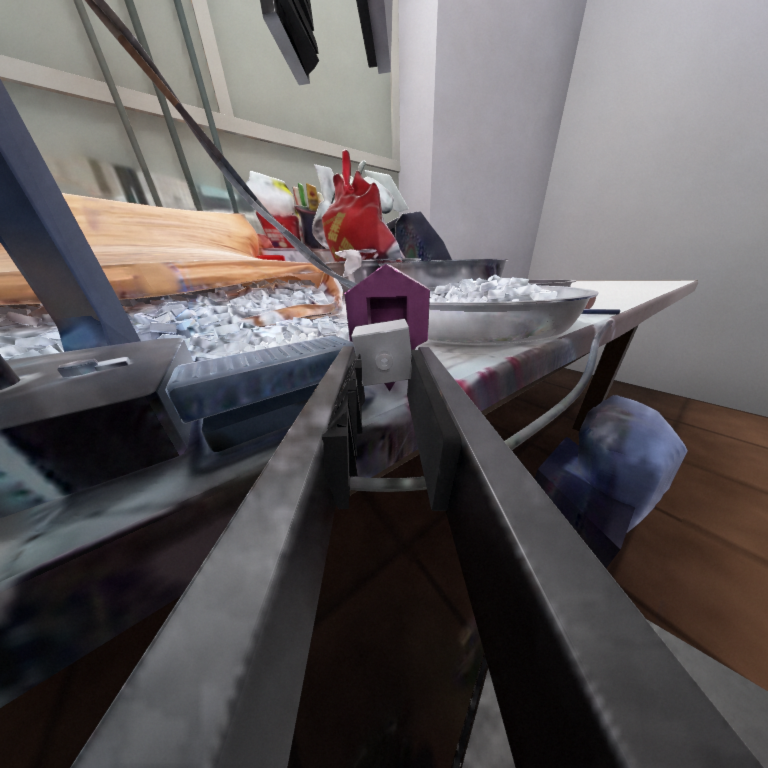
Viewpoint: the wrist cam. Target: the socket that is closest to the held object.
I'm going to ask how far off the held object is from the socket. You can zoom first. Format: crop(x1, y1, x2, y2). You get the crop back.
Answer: crop(340, 260, 460, 380)
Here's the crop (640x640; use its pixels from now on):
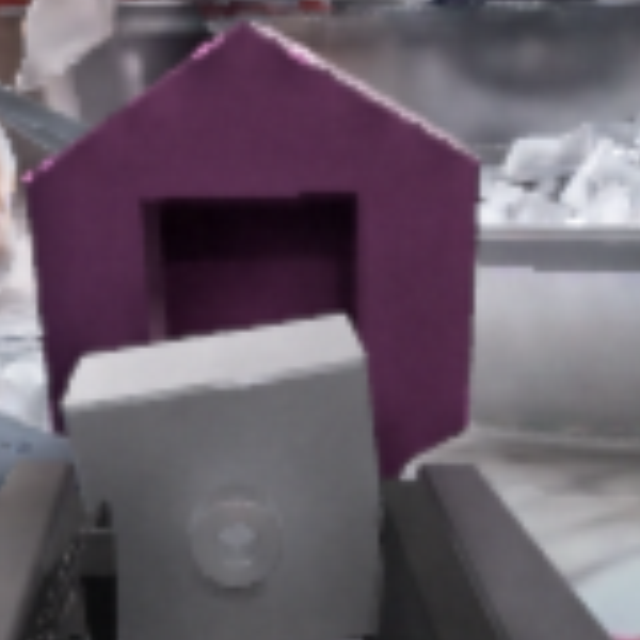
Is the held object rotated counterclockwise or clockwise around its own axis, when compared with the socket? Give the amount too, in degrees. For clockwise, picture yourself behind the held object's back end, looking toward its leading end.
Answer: 6° counterclockwise
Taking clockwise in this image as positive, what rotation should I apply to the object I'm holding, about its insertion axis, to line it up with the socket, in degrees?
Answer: +6°
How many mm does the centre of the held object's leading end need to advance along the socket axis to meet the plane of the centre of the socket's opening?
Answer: Unclear when looking along the axis: probably 27 to 40 mm. A side view would settle it.
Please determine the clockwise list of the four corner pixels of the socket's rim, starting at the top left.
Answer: [140, 199], [356, 192], [355, 410], [155, 412]
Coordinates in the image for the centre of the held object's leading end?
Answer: [232, 460]
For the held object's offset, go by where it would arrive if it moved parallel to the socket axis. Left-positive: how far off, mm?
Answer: -2.4 mm
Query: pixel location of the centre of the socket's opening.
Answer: [250, 308]
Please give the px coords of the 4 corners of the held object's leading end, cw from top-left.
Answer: [82, 355], [343, 313], [371, 557], [133, 593]
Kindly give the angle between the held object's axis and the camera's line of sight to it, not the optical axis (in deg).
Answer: 18
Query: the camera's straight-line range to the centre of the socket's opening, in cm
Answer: 12.0 cm
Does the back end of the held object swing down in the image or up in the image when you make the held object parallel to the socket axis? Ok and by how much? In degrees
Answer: 1° up
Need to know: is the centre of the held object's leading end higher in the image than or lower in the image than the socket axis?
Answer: lower
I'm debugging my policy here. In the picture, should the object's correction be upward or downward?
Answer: Upward
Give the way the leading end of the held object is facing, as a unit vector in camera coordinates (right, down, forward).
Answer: [-0.02, -0.46, 0.89]
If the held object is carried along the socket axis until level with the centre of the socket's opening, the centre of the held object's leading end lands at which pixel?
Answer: [274, 352]
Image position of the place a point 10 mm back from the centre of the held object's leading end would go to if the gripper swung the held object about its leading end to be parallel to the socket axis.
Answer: [214, 507]
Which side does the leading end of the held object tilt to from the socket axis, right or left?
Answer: left
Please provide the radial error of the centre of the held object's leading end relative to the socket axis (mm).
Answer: 4.8
